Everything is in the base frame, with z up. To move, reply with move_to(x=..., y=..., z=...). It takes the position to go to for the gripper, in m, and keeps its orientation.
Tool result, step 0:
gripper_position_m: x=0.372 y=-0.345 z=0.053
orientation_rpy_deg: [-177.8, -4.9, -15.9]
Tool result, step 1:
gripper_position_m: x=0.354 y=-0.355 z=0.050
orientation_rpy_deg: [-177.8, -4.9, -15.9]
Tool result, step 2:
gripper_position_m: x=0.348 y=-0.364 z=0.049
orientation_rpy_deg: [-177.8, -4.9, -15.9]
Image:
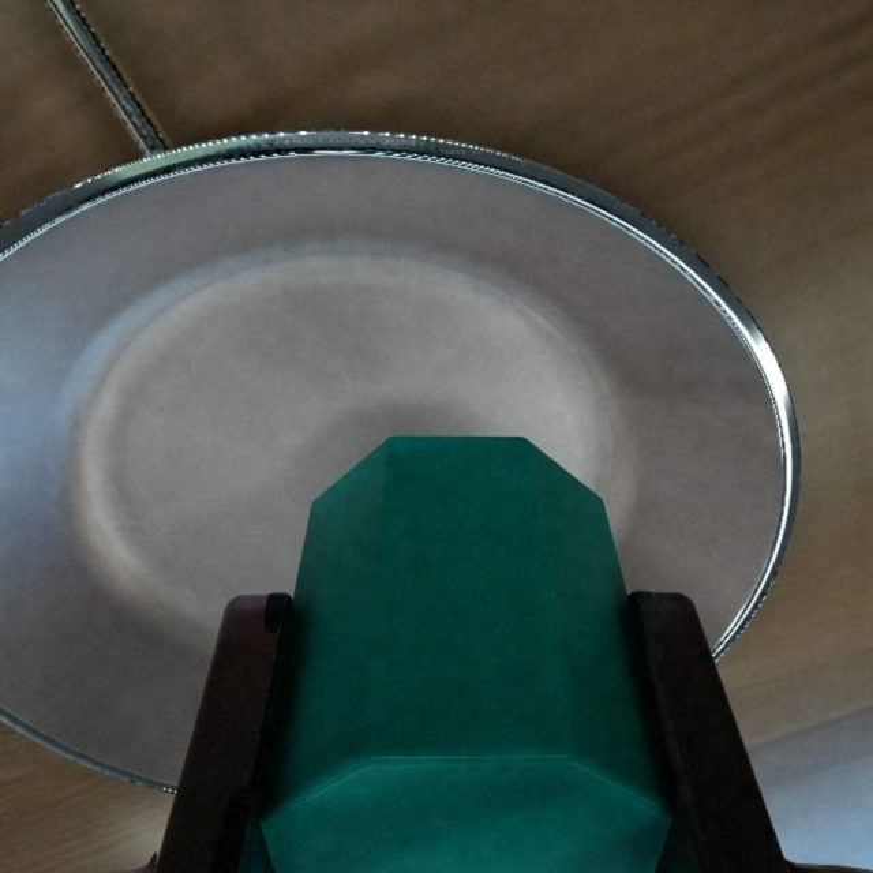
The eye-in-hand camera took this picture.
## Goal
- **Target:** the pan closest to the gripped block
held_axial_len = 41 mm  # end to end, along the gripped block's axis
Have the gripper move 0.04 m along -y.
move_to(x=0.348, y=-0.404, z=0.049)
